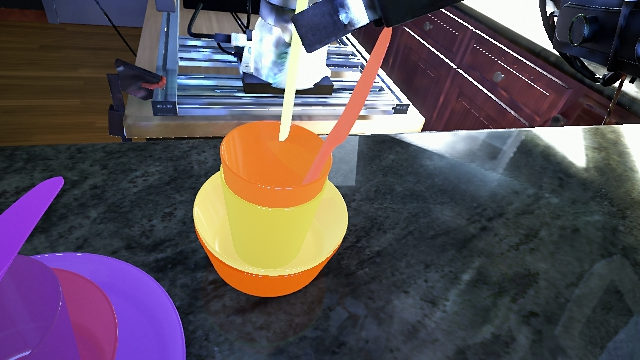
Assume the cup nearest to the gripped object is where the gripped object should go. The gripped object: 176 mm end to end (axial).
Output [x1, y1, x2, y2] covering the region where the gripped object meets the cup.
[170, 20, 420, 270]
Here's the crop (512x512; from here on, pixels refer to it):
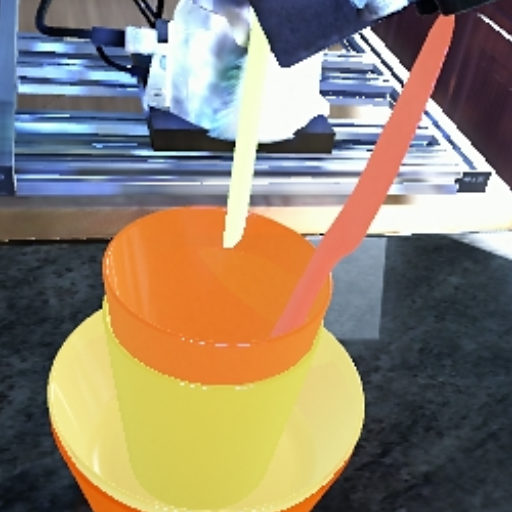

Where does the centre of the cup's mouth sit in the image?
(221, 268)

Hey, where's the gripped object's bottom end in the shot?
(229, 245)

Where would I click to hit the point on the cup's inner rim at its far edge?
(227, 211)

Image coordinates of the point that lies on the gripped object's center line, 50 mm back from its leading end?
(249, 95)

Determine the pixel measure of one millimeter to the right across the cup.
3.0

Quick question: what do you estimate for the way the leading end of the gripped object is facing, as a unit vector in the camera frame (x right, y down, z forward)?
[-0.17, 0.83, 0.54]

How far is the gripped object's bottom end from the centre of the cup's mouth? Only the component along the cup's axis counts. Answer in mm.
7 mm

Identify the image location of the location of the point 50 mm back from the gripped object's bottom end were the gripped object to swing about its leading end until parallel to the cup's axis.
(245, 103)

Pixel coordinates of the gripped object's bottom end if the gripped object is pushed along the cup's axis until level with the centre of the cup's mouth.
(228, 261)

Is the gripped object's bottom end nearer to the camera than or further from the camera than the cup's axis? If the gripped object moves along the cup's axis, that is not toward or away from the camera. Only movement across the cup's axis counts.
Further

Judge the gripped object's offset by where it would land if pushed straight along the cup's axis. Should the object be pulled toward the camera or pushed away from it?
pulled

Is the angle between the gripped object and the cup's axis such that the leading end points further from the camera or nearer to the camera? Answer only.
Nearer

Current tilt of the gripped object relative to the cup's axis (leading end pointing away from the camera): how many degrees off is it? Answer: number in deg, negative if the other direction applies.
-7
